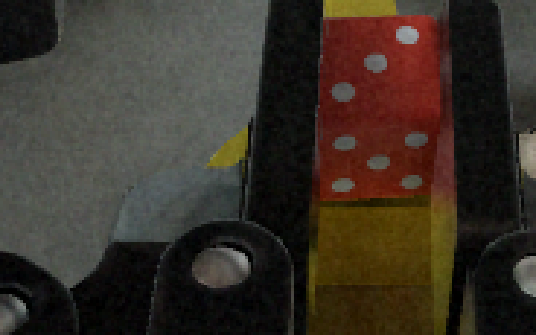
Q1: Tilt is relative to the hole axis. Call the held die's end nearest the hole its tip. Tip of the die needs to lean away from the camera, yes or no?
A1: No
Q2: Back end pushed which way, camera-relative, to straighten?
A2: Away from the camera.
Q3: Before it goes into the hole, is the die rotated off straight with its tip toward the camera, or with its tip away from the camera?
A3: It's rotated with its tip away from the camera.
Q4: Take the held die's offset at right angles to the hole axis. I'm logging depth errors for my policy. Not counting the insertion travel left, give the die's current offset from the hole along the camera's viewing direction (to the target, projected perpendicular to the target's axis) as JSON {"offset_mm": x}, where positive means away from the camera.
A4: {"offset_mm": 2}
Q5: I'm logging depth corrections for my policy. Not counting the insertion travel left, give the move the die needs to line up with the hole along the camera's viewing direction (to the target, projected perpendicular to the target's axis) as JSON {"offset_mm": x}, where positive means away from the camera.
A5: {"offset_mm": -2}
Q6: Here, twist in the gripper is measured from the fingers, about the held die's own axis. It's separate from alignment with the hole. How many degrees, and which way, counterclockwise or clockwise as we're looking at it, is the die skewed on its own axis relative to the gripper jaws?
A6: 6 degrees counterclockwise
